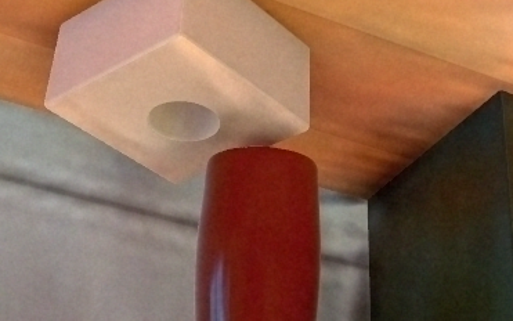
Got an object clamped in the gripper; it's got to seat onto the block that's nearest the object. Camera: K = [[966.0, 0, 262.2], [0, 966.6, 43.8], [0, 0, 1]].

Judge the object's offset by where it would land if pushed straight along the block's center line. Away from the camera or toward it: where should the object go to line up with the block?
Toward it

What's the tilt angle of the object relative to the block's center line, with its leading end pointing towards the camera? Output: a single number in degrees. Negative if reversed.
11

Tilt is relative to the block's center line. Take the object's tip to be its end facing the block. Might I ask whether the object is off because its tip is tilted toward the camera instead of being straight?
Yes
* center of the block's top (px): [177, 119]
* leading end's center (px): [262, 164]
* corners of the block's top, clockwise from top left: [40, 107], [179, 35], [312, 131], [175, 186]
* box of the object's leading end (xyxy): [206, 144, 318, 183]
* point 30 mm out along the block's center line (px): [157, 304]
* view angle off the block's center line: 57 degrees
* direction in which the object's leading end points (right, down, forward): [0.04, -0.89, 0.46]
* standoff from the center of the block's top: 5.1 mm
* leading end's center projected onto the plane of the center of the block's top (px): [263, 136]
